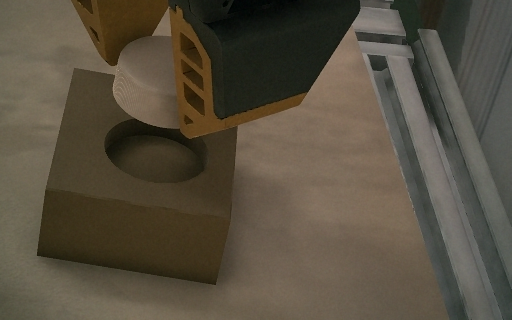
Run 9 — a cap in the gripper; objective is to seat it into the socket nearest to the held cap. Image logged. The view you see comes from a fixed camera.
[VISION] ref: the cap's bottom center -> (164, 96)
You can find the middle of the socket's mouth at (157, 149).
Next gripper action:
Shift the cap 0.7 mm right and 4.7 mm towards the camera. Then slide it straight in.
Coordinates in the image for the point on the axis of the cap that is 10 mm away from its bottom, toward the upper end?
(169, 72)
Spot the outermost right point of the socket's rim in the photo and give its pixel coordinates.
(209, 159)
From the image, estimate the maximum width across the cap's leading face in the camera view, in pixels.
105 px
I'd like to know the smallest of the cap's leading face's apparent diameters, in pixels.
61 px
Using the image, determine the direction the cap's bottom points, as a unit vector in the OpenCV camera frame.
[-0.20, 0.77, 0.61]
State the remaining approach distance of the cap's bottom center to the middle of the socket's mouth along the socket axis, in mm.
19.6 mm
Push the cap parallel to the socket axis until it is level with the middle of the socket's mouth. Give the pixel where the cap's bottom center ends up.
(156, 141)
